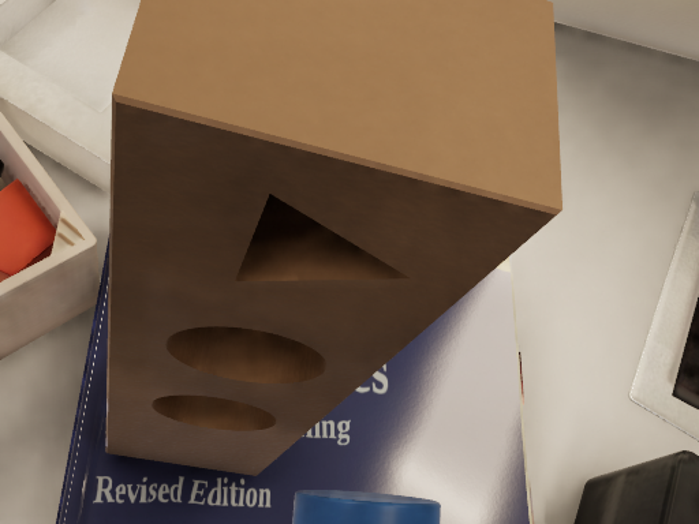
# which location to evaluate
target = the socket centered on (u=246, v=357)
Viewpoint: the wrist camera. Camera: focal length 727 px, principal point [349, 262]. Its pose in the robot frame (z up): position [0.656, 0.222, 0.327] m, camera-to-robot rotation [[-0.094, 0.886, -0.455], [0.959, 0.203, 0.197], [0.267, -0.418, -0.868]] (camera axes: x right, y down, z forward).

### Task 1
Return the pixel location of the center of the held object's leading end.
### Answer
[367, 496]
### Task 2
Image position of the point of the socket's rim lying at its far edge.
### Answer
[249, 381]
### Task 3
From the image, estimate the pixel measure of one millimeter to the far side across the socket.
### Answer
1.6
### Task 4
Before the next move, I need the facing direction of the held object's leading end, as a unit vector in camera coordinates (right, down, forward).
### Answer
[0.07, -0.97, 0.25]
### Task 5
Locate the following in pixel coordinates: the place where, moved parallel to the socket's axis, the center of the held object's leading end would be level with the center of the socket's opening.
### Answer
[377, 378]
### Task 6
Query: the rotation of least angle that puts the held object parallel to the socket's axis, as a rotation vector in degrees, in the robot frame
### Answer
[0, -12, -4]
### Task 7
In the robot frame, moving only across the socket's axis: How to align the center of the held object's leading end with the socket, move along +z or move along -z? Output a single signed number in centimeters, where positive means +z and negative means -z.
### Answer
-0.18
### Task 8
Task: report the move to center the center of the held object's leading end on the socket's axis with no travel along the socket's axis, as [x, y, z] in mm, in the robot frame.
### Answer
[0.0, -28.5, -1.8]
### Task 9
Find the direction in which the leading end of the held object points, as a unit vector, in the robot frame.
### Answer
[-0.97, -0.08, 0.21]
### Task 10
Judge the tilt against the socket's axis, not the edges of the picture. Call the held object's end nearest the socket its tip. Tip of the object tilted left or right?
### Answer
Left
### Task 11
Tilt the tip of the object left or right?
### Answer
Right
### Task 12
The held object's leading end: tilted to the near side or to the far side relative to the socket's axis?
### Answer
near side
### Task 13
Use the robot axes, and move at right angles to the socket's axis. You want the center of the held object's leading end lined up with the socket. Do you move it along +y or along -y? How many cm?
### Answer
2.85 cm -y
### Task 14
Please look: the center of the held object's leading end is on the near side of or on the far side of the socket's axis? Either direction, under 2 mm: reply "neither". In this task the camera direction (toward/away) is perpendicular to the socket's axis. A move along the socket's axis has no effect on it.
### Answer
far side
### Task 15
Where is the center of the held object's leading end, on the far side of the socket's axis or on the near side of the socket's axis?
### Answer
far side
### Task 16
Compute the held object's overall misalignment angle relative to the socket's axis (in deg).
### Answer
13
